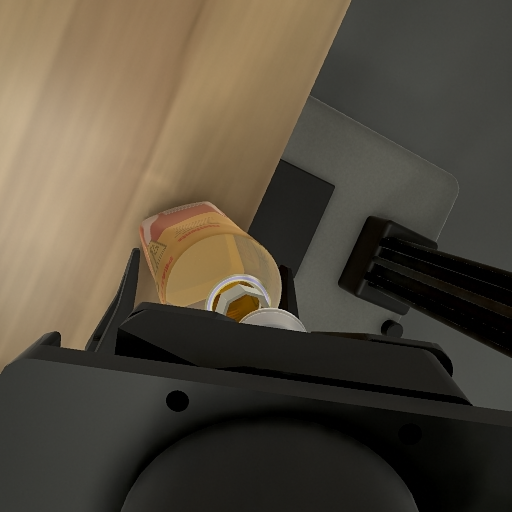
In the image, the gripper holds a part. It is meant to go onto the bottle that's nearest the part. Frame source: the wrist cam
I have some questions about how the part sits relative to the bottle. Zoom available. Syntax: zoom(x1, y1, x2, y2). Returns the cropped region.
zoom(190, 250, 330, 390)
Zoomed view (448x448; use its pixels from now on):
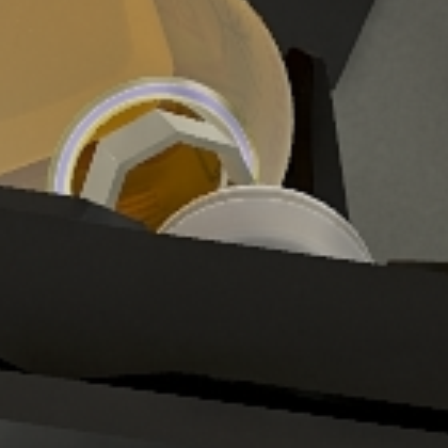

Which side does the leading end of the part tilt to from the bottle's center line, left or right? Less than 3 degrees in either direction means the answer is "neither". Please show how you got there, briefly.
Leading end at (256, 303)
10 mm back along its center line: (256, 337)
If it were straight, that would be at (283, 335)
The difference has a component of 26.2 px left
At about 8.38 px/mm, that's 26.2 / 8.38 = 3.1 mm
Its tail end leans asin(3.1 / 10) = 18° that way, so its leading end points right
Answer: right

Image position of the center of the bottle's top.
(182, 214)

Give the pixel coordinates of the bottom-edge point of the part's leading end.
(255, 419)

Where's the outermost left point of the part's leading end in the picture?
(131, 301)

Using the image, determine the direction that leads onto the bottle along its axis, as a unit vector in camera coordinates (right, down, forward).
[-0.28, -0.20, 0.94]

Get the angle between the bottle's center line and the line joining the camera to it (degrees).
24 degrees

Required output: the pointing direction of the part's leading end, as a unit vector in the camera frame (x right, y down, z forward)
[0.03, -0.21, 0.98]

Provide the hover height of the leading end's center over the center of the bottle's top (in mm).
32.2 mm

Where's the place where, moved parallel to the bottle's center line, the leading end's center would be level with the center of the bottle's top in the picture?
(184, 219)
